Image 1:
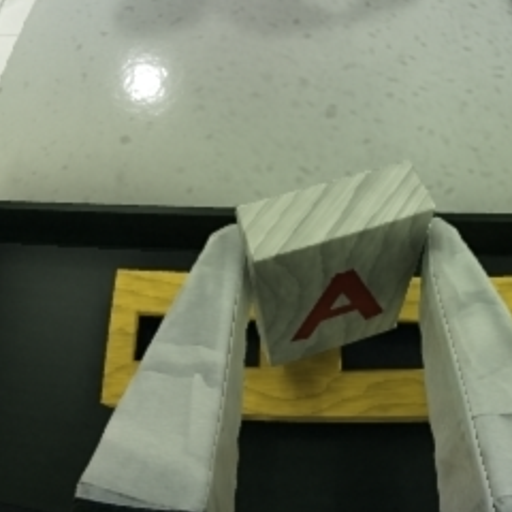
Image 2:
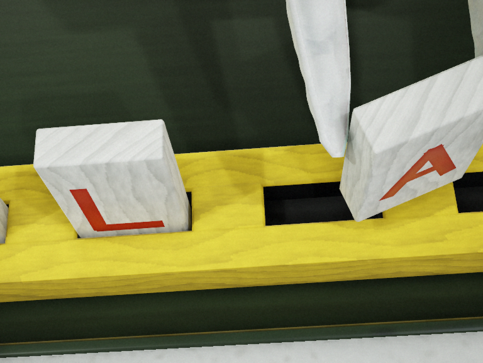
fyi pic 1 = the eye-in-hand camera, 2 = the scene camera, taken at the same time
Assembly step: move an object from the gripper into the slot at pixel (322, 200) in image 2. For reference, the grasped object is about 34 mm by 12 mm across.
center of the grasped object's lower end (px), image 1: (327, 328)
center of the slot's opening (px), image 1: (405, 345)
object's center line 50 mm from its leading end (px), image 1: (335, 225)
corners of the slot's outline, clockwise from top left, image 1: (340, 320), (467, 319), (470, 368), (340, 370)
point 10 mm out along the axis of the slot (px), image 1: (411, 337)
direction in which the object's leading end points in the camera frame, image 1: [0.00, 0.58, 0.81]
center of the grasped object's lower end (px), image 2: (400, 182)
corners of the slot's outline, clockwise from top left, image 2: (261, 183), (379, 175), (384, 218), (264, 226)
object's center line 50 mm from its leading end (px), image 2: (428, 112)
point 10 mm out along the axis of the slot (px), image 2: (322, 185)
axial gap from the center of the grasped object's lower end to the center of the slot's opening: 12.4 mm
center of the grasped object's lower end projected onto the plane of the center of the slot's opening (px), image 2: (396, 200)
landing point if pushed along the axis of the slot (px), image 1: (325, 338)
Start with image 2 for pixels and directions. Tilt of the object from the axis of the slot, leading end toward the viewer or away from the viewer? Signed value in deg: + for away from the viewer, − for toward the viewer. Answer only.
+8
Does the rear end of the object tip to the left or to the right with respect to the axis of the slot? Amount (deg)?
right, 2 deg
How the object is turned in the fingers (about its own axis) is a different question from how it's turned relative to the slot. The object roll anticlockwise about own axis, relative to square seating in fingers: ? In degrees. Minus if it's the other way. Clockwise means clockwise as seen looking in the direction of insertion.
+20
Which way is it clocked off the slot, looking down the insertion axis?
Counterclockwise
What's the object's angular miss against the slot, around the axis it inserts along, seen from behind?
20 degrees counterclockwise
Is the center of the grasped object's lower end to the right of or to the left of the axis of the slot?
right
